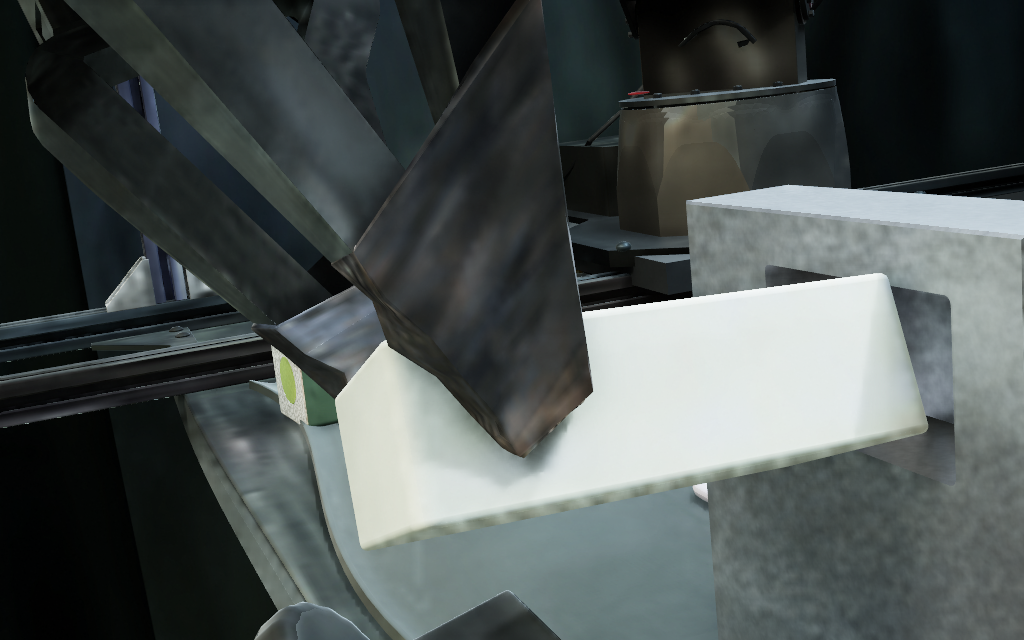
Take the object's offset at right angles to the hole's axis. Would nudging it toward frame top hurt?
No

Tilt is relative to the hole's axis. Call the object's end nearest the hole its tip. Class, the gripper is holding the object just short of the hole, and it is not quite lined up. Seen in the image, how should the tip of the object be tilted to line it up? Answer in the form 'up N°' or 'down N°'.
up 2.9°

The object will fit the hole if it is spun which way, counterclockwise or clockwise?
clockwise

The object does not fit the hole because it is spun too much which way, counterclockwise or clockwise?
counterclockwise

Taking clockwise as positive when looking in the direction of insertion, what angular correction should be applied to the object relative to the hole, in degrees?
22.9°

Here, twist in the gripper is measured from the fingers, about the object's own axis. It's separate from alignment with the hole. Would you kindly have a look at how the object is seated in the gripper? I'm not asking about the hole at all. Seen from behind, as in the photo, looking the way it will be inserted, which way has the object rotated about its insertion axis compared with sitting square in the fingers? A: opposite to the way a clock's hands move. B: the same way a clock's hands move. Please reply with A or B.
A

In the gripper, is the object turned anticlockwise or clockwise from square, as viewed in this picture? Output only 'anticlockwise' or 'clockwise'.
anticlockwise

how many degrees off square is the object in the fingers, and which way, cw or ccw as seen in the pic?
8.0° ccw

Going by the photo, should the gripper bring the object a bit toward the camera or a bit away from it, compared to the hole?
A bit toward the camera, 2.0 mm.

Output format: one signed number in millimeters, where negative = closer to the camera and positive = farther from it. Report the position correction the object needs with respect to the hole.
-2.0
